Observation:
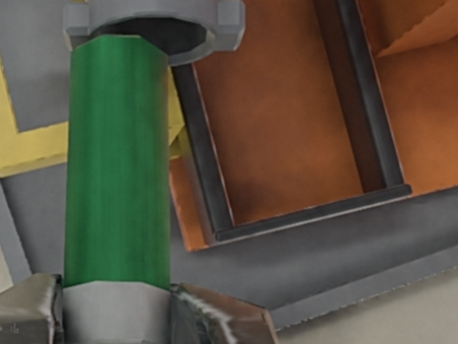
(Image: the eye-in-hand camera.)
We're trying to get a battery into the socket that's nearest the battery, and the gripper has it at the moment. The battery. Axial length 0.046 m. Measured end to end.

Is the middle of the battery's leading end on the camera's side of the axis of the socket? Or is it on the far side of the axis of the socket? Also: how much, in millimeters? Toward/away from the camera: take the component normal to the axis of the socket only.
far side, 0.6 mm
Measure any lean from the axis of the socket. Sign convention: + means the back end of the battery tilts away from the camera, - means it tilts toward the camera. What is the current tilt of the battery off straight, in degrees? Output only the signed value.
-10
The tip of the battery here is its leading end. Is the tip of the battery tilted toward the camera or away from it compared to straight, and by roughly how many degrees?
Away from the camera, 10°
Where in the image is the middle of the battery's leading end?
[118, 59]
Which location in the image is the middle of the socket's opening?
[152, 42]
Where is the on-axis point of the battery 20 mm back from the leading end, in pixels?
[116, 185]
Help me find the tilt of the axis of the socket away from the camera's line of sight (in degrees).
67°
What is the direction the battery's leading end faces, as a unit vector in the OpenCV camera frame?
[0.02, -0.95, 0.31]
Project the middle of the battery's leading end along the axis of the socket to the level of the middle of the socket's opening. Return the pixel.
[118, 44]
